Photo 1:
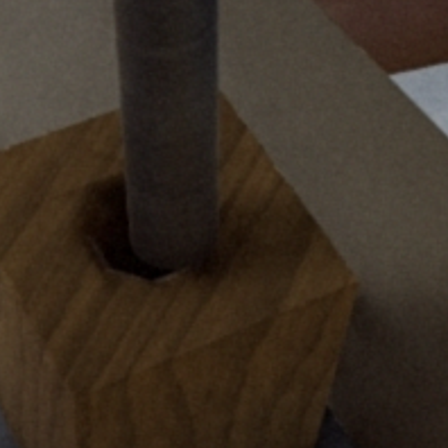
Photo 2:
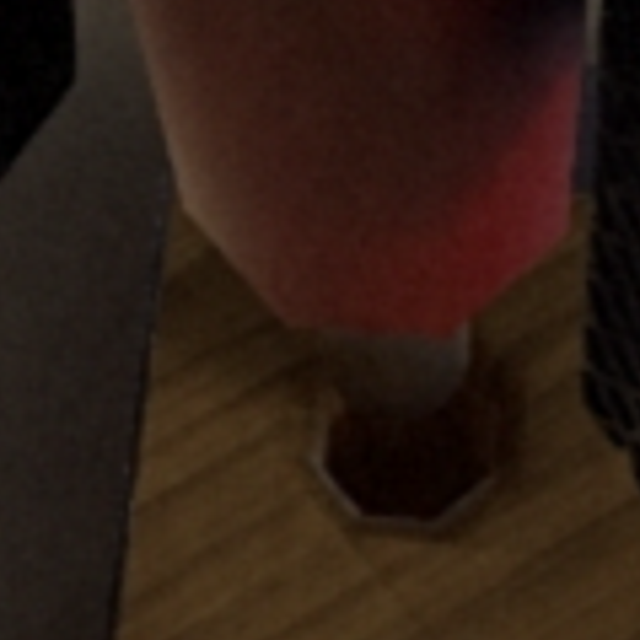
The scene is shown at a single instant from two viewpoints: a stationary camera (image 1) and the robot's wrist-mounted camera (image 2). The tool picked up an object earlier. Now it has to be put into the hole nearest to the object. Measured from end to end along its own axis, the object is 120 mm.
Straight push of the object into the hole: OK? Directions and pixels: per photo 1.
No. Swing the object's upper end 5° right and 6° toward the camera, pivoting on its leading end. Shift the object 2.6 mm left and 2.8 mm away from the camera. Then push it straight in.
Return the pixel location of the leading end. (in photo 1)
(174, 241)
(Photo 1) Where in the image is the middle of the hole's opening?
(148, 223)
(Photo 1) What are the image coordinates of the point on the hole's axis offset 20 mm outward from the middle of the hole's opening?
(156, 76)
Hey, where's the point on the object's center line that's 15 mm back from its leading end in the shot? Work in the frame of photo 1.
(170, 121)
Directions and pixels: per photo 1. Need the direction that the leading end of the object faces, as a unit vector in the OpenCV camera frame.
[0.04, 0.64, 0.77]
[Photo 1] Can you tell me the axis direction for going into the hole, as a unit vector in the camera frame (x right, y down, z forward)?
[-0.04, 0.55, 0.83]
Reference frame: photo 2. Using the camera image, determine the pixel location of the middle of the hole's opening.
(403, 420)
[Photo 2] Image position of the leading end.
(394, 350)
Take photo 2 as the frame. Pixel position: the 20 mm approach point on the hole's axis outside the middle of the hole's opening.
(395, 286)
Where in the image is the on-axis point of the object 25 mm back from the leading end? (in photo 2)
(385, 234)
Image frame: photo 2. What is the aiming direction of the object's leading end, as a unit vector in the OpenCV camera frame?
[0.10, 0.43, 0.90]
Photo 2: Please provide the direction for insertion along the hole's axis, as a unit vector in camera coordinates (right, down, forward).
[0.10, 0.54, 0.83]
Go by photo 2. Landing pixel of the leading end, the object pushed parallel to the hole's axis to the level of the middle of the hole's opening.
(395, 357)
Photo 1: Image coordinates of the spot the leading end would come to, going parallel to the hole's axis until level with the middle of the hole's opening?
(174, 248)
